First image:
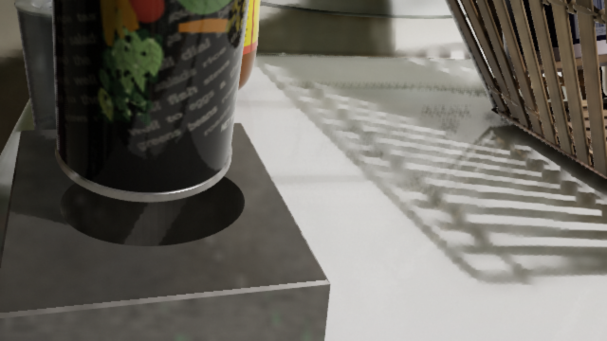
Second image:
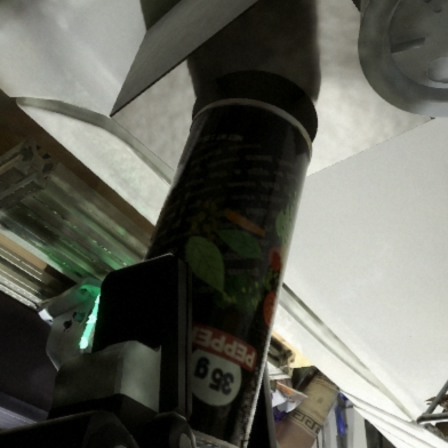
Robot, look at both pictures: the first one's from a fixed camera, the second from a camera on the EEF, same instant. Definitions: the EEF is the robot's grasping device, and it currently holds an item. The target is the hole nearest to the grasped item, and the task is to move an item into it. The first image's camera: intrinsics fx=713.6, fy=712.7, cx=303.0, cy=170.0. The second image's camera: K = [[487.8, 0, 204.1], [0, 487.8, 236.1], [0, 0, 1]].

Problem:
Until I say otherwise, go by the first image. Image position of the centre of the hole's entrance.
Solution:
(154, 199)

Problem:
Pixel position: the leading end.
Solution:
(145, 151)

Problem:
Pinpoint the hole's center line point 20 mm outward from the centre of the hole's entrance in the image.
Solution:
(153, 122)

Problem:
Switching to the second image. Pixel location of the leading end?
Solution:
(250, 143)

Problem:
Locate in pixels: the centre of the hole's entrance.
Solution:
(253, 125)

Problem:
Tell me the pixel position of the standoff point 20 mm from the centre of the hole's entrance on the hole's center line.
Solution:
(246, 165)

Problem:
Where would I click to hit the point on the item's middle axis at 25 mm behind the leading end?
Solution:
(232, 206)

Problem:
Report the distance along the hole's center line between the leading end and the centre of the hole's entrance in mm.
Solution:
12.0 mm

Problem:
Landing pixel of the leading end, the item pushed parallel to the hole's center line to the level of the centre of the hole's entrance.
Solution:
(254, 119)

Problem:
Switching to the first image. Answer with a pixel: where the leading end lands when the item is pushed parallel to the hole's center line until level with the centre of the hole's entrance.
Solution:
(146, 196)

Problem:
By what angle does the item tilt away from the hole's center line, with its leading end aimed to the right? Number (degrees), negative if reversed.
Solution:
-3

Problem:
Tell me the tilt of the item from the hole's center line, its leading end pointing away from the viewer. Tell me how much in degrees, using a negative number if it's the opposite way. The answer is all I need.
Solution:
10

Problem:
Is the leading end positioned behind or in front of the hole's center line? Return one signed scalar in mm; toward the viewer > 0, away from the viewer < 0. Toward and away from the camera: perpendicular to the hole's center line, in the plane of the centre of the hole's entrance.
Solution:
-1.7

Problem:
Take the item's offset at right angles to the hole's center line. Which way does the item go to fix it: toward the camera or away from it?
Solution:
Toward the camera, 1.7 mm.

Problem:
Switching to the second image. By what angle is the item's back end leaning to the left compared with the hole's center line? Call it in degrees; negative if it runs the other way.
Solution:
5

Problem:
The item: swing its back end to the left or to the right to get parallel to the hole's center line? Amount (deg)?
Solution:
5° right
